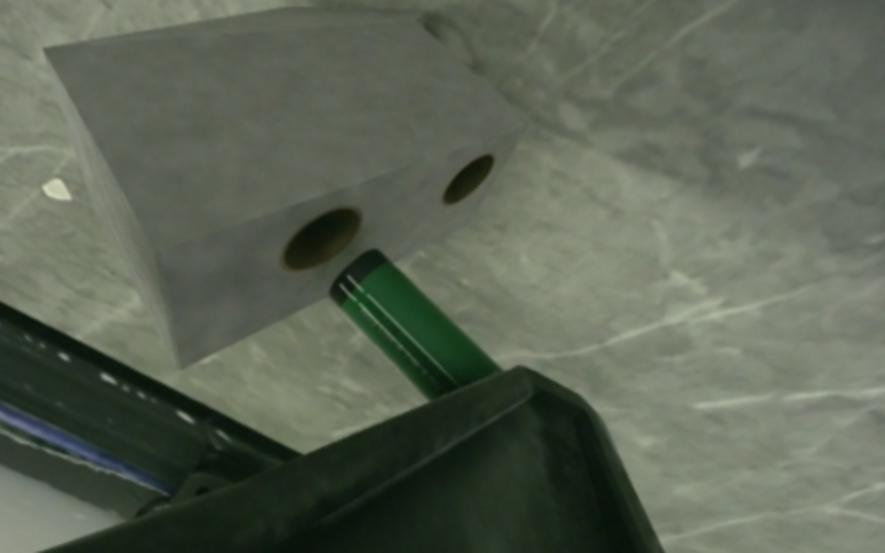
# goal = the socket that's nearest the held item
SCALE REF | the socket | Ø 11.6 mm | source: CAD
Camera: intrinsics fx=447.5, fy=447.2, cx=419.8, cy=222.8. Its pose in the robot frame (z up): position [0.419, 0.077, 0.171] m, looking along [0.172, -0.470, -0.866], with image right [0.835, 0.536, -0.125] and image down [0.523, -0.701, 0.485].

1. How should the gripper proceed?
Tilt the held item's back end 8° left and 6° towards the camera, pivoting on its leading end. Shift the held item 0.5 mm left and 7.2 mm towards the camera. Then push it straight in.
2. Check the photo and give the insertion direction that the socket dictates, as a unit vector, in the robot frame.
[-0.82, 0.00, -0.57]
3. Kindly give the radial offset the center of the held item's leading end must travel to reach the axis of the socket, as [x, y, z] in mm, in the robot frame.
[-3.3, 4.4, 4.7]
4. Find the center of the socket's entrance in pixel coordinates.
x=323, y=239
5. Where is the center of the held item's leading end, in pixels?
x=351, y=270
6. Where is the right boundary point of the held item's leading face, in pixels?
x=376, y=246
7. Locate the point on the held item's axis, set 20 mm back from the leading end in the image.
x=450, y=370
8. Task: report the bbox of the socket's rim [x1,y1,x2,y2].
[284, 208, 359, 269]
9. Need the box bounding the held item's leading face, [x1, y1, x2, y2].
[324, 245, 376, 296]
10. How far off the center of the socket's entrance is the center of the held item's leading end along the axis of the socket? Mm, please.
3.2 mm
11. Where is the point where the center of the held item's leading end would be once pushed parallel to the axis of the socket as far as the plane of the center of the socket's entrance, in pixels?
x=339, y=255
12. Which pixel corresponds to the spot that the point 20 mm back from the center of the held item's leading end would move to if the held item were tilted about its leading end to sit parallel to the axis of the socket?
x=436, y=383
